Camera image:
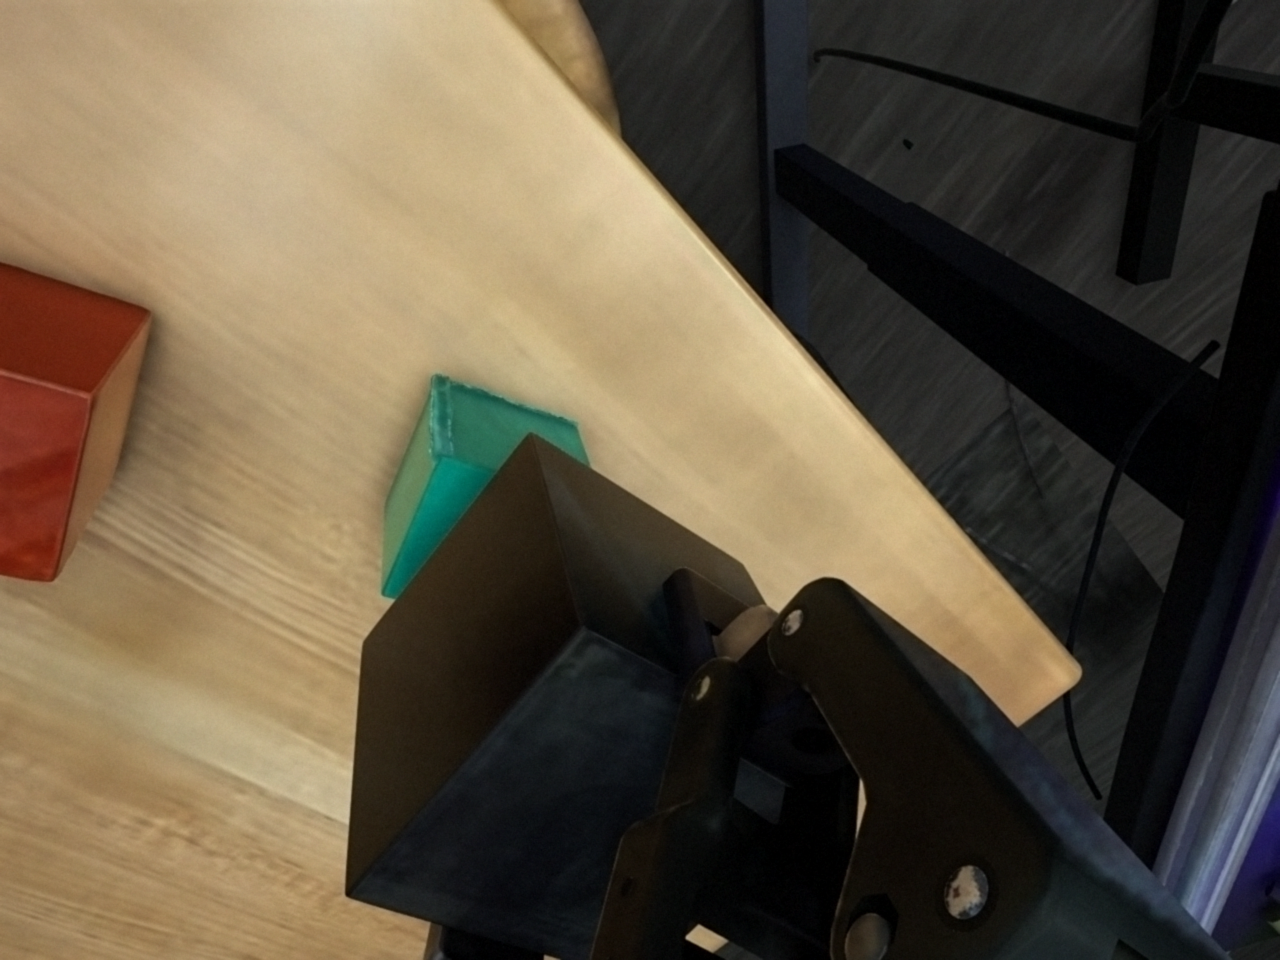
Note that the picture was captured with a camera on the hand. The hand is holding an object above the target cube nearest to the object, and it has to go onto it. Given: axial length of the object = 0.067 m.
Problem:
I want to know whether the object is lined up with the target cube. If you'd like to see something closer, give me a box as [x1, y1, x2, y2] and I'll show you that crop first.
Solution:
[150, 230, 790, 870]
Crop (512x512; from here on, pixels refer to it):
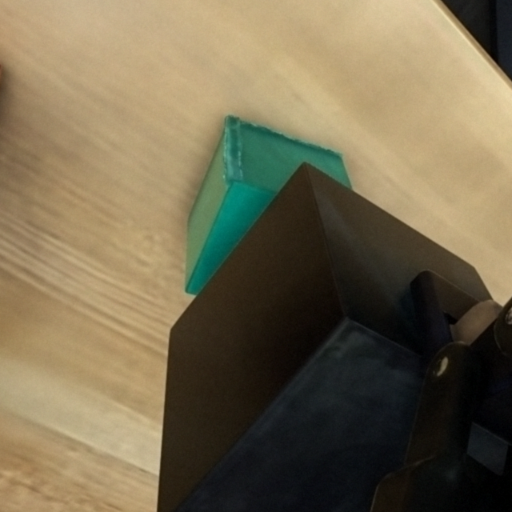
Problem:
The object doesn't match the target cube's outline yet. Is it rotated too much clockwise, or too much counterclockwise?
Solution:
It's rotated too much clockwise.
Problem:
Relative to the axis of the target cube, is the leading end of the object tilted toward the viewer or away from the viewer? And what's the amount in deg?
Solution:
away, 1°
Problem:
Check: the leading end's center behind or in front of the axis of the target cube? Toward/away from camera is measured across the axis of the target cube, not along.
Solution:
behind
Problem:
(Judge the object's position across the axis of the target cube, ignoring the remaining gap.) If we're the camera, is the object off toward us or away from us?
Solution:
away from us
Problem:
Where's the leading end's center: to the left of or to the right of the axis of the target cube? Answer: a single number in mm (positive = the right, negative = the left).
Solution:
14
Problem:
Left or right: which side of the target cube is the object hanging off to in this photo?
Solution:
right
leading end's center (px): (327, 296)
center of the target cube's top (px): (272, 256)
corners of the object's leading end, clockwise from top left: (303, 158), (476, 266), (346, 407), (168, 329)
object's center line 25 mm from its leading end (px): (340, 352)
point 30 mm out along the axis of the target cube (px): (281, 316)
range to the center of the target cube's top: 22.8 cm
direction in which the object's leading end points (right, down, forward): [-0.22, -0.48, 0.85]
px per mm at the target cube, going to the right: 3.2
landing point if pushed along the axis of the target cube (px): (317, 257)
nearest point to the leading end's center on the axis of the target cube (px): (278, 296)
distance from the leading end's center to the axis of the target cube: 15 mm
